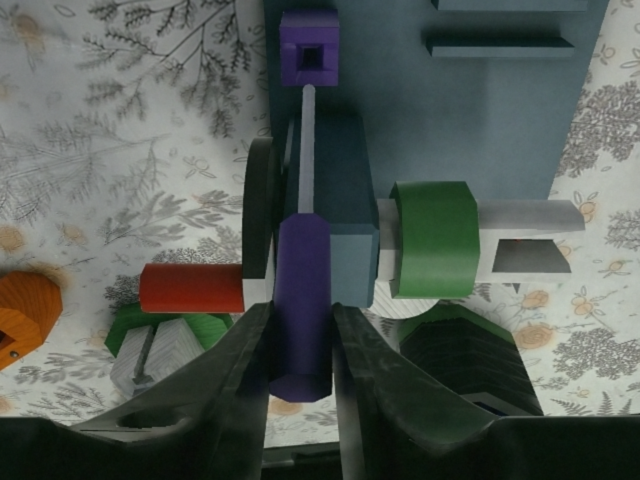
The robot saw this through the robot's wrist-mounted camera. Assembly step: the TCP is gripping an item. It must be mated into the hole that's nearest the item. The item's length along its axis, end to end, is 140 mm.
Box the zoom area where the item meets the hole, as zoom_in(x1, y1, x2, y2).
zoom_in(260, 20, 370, 130)
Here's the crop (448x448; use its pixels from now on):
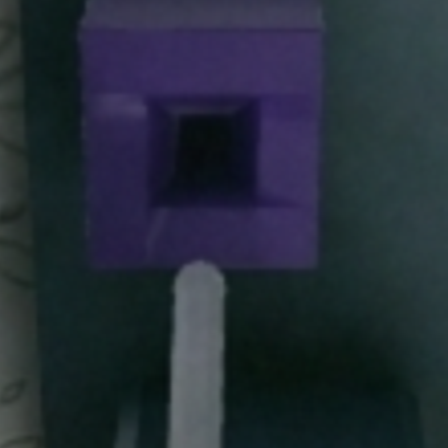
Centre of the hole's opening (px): [202, 152]
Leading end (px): [199, 274]
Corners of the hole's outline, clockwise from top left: [149, 99], [253, 100], [252, 204], [152, 203]
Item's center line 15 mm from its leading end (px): [197, 354]
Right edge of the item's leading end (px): [222, 276]
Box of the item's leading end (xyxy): [177, 254, 222, 294]
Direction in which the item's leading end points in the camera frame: [0.00, -0.74, 0.67]
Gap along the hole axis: 14.4 mm
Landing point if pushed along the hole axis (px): [202, 229]
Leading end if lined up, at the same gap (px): [198, 194]
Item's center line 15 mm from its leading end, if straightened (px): [196, 326]
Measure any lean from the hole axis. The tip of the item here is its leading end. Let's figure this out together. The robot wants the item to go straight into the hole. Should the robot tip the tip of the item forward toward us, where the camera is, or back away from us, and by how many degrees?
Back away from us, 12 degrees.
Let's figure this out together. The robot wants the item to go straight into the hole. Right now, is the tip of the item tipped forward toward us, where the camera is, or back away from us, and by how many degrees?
Forward toward us, 12 degrees.
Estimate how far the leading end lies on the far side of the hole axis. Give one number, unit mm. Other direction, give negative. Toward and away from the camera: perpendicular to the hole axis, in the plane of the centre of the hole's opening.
+8.5
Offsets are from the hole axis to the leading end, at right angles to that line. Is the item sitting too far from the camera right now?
Yes
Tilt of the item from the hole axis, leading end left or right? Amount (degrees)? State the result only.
1° left
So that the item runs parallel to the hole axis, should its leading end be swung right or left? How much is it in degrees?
1° right
